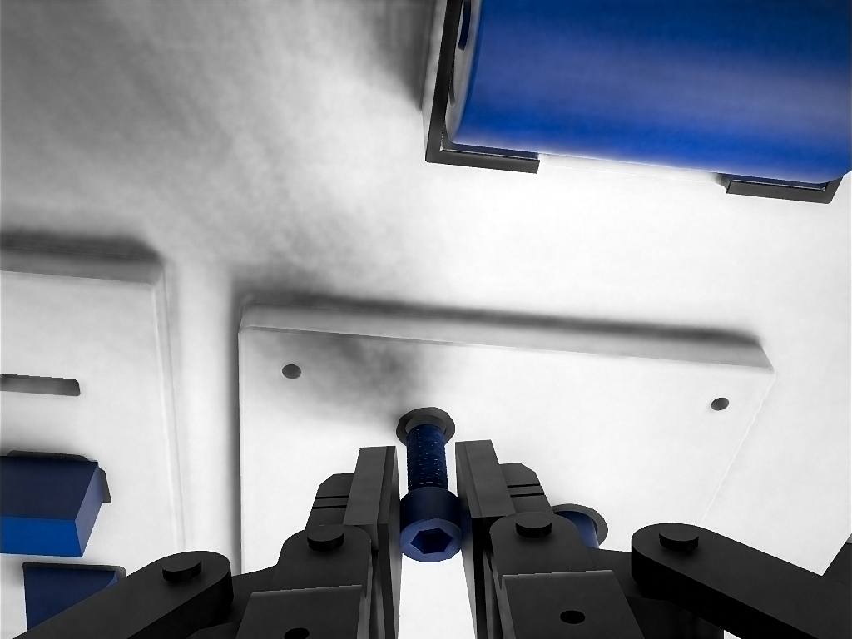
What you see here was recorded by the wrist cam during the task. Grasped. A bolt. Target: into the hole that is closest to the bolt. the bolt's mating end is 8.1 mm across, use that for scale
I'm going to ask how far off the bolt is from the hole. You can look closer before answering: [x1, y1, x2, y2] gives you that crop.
[310, 340, 530, 560]
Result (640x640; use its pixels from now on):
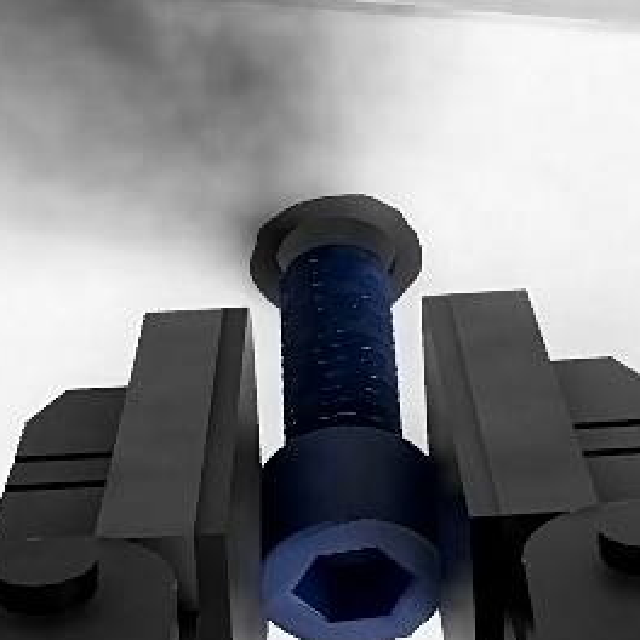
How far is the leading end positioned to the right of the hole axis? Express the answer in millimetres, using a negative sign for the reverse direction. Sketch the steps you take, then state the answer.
Leading end at [334, 280], hole at [336, 260]
Gap along the axis ≈ 0.5 mm
Pushed straight in, it lands at [333, 276]
Its miss has a component of 3.4 px to the left
Scale that way ≈ 13.57 px/mm
Offset = 3.4 / 13.57 = 0.3 mm
Answer: -0.3
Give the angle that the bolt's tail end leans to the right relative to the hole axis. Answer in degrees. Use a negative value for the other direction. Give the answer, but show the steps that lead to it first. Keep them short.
Leading end at [334, 280]
20 mm back along its center line: [346, 486]
If it were straight, that would be at [343, 494]
The difference has a component of 3.2 px to the right
At about 14.95 px/mm, that's 3.2 / 14.95 = 0.2 mm
Its tail end leans asin(0.2 / 20) = 1° that way, so its leading end points to the left
Answer: 1
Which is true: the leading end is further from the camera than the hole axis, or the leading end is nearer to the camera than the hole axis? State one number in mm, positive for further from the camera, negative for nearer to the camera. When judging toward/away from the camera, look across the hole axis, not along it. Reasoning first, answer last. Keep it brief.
Leading end at [334, 280], hole at [336, 260]
Gap along the axis ≈ 0.5 mm
Pushed straight in, it lands at [333, 276]
Its miss has a component of 16.0 px further from the camera
Scale that way ≈ 9.7 px/mm
Offset = 16.0 / 9.7 = 1.6 mm
Answer: 1.6
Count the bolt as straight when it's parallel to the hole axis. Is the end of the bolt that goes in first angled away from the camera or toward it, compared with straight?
away
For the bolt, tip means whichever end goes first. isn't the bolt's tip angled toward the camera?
no
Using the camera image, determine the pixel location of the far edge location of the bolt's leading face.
[336, 321]
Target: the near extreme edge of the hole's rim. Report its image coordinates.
[334, 216]
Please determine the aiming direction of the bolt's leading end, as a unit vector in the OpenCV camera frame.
[-0.04, -0.57, 0.82]
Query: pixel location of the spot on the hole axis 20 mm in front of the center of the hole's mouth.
[346, 472]
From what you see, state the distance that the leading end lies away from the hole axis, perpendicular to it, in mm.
1.7 mm
